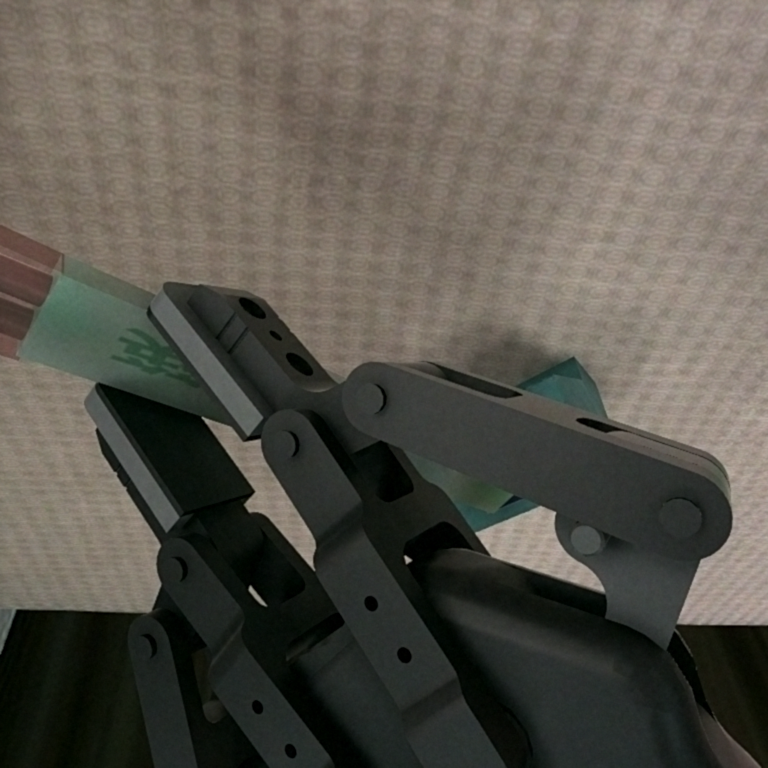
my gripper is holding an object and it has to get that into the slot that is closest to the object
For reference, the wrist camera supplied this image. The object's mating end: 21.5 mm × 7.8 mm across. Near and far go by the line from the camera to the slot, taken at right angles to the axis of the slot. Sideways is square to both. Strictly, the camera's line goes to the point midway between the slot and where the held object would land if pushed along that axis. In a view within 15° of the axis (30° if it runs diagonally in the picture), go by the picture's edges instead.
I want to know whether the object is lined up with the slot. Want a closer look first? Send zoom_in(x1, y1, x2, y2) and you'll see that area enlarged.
zoom_in(420, 400, 560, 540)
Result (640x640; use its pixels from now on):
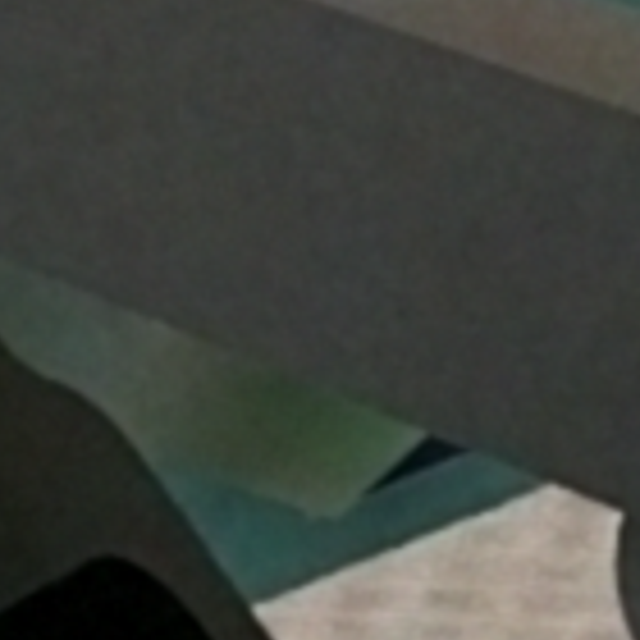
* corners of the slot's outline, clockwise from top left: (273, 413), (523, 303), (572, 408), (318, 515)
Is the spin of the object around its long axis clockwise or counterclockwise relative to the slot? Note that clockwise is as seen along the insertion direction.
counterclockwise
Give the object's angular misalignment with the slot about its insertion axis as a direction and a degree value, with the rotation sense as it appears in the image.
anticlockwise 18 deg
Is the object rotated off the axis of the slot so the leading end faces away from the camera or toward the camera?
toward
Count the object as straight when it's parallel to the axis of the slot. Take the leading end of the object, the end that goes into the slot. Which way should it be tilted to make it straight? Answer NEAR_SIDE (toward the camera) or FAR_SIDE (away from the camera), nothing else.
FAR_SIDE
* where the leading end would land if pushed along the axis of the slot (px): (421, 387)
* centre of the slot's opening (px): (419, 411)
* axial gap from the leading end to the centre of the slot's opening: 2.7 mm
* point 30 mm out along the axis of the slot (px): (276, 456)
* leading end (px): (410, 390)
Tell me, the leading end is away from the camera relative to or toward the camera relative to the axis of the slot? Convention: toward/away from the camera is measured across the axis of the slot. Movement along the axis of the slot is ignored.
toward
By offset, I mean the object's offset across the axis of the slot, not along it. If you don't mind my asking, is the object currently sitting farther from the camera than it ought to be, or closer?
closer
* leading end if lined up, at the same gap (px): (407, 414)
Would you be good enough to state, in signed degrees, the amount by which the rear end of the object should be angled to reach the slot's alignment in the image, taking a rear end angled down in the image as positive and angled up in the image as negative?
+22°
